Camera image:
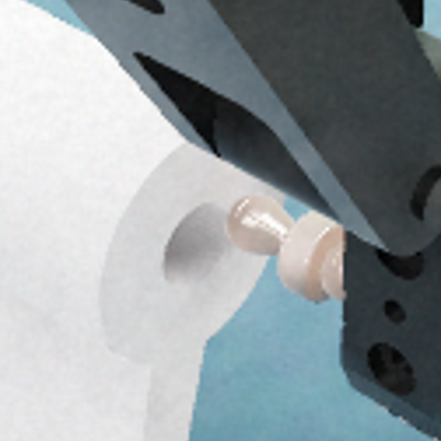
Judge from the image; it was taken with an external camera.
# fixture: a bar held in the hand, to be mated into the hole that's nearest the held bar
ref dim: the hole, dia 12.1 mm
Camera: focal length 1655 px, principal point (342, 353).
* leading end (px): (239, 215)
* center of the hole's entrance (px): (196, 246)
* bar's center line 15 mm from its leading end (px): (328, 260)
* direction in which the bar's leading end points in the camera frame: [-0.76, -0.41, 0.51]
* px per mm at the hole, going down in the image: 7.9
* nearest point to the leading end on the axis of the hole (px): (203, 250)
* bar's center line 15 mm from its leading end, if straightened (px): (328, 266)
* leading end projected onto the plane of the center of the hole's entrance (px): (232, 211)

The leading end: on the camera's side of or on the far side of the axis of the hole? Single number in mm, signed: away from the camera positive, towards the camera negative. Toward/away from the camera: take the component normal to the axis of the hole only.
3

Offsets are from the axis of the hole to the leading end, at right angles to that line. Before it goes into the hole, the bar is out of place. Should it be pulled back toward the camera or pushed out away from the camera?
Pulled back

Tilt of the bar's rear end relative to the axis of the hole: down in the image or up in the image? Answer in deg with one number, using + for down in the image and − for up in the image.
-2

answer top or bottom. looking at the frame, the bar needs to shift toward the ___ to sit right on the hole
bottom
